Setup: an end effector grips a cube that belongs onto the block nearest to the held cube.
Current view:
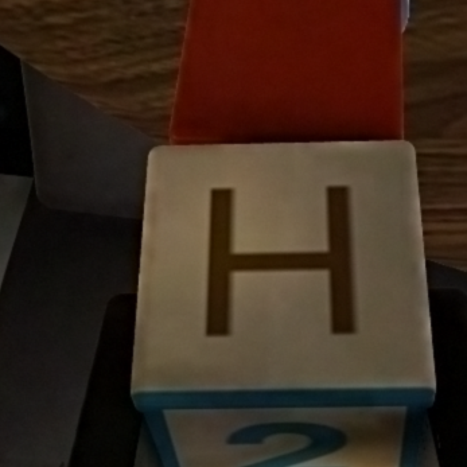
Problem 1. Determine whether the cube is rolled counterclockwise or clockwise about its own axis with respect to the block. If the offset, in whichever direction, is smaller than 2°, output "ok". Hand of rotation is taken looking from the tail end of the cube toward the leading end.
ok

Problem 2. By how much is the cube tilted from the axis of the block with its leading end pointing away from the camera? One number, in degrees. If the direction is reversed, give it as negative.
-5.5

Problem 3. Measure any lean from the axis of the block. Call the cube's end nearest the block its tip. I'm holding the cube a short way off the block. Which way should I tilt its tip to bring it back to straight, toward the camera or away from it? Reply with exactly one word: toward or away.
away

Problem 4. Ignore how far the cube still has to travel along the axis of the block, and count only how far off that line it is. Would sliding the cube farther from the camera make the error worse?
No

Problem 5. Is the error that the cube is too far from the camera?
No

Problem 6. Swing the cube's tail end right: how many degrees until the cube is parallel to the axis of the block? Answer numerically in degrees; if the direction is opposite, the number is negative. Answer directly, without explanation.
-4.0

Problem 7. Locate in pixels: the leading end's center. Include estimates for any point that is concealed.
(284, 206)

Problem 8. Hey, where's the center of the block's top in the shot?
(289, 208)

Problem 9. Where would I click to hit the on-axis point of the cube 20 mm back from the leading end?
(286, 359)

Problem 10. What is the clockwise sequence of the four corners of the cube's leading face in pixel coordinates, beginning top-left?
(147, 141), (414, 135), (402, 262), (175, 267)

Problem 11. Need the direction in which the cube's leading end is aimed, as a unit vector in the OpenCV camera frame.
[0.00, -0.79, 0.61]

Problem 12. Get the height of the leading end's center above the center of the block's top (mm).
6.2

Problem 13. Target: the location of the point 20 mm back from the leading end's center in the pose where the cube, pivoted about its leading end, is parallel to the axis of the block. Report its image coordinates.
(274, 350)

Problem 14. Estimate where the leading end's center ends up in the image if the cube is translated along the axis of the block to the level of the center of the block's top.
(287, 167)
